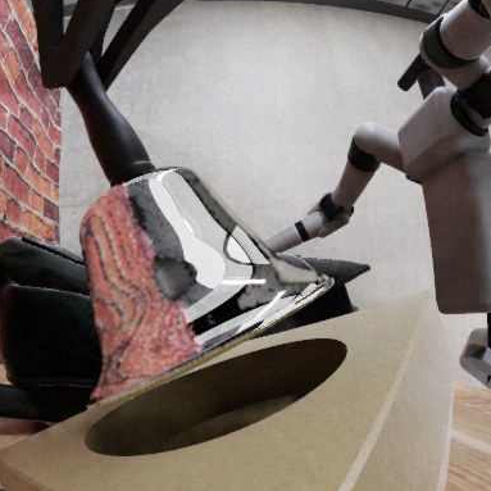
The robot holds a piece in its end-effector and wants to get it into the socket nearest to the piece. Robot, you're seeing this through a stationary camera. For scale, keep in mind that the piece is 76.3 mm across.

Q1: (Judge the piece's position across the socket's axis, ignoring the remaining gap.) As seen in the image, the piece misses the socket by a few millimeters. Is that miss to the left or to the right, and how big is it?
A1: To the right, 4 mm
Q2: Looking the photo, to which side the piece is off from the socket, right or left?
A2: Right
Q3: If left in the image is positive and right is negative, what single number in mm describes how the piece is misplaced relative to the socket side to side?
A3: -4 mm
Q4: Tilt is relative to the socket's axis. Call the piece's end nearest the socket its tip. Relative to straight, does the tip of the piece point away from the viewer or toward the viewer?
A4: toward
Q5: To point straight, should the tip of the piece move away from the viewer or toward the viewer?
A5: away
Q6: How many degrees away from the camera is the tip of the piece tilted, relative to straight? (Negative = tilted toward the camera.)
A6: -4°
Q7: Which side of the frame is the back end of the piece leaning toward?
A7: Left
